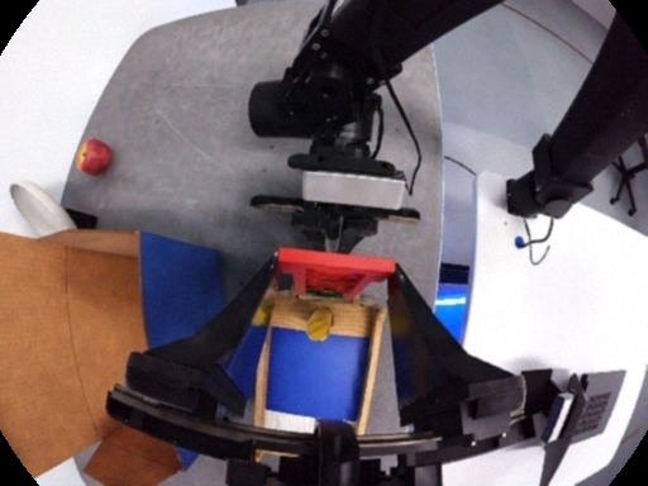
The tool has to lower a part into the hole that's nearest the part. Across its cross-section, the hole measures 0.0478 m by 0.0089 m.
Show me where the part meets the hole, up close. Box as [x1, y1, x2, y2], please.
[240, 240, 370, 370]
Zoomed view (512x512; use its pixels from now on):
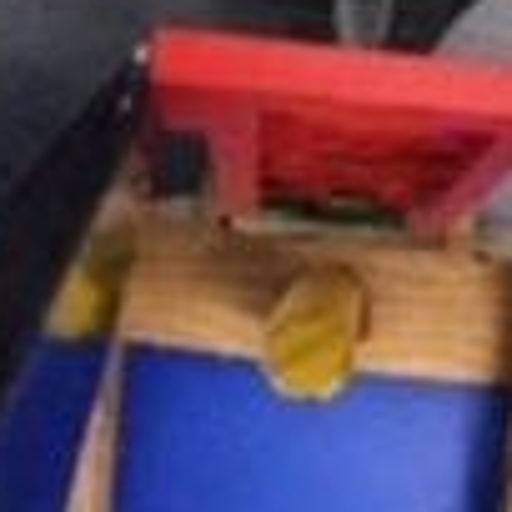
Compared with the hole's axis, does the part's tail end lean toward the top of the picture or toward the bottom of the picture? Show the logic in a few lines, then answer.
Leading end at (331, 215)
50 mm back along its center line: (351, 166)
If it were straight, that would be at (316, 235)
The difference has a component of 68.0 px toward the top of the picture
At about 5.9 px/mm, that's 68.0 / 5.9 = 11.5 mm
Its tail end leans asin(11.5 / 50) = 13° that way, so its leading end points toward the bottom of the picture
Final answer: up
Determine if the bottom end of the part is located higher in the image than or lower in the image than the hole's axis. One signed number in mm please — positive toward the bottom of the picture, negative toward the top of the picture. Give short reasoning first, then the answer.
Leading end at (331, 215), hole at (334, 220)
Gap along the axis ≈ 8.4 mm
Pushed straight in, it lands at (332, 212)
Its miss has a component of 7.9 px toward the top of the picture
Scale that way ≈ 4.42 px/mm
Offset = 7.9 / 4.42 = 1.8 mm
Final answer: -1.8
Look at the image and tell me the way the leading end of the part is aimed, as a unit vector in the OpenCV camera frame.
[-0.07, 0.36, 0.93]
